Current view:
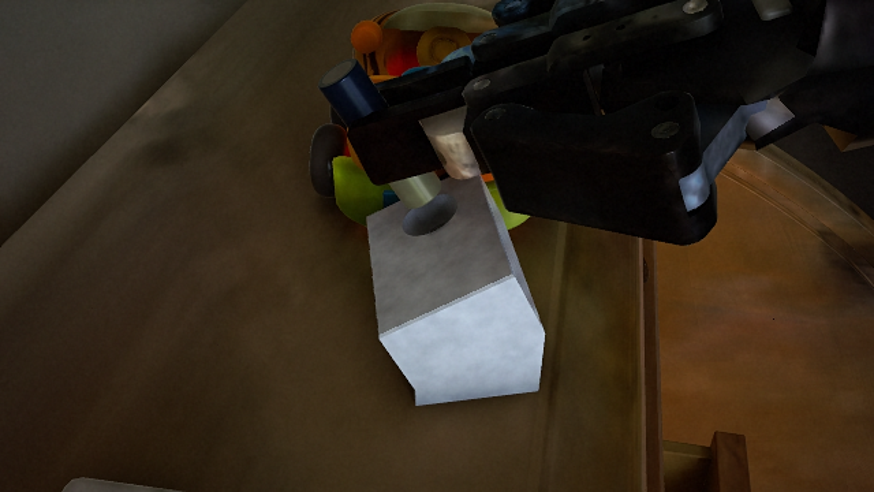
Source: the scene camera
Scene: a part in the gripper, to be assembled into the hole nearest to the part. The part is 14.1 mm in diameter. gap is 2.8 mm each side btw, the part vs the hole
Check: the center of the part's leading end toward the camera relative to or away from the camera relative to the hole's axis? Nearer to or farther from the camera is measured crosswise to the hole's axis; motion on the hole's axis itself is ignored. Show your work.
Leading end at (425, 196), hole at (429, 214)
Gap along the axis ≈ 2.5 mm
Pushed straight in, it lands at (428, 202)
Its miss has a component of 11.0 px away from the camera
Scale that way ≈ 1.59 px/mm
Offset = 11.0 / 1.59 = 6.9 mm
=> Away
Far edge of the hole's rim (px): (422, 201)
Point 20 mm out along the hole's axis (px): (401, 166)
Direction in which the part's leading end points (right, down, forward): [0.50, 0.69, 0.52]
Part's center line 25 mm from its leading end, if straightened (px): (389, 135)
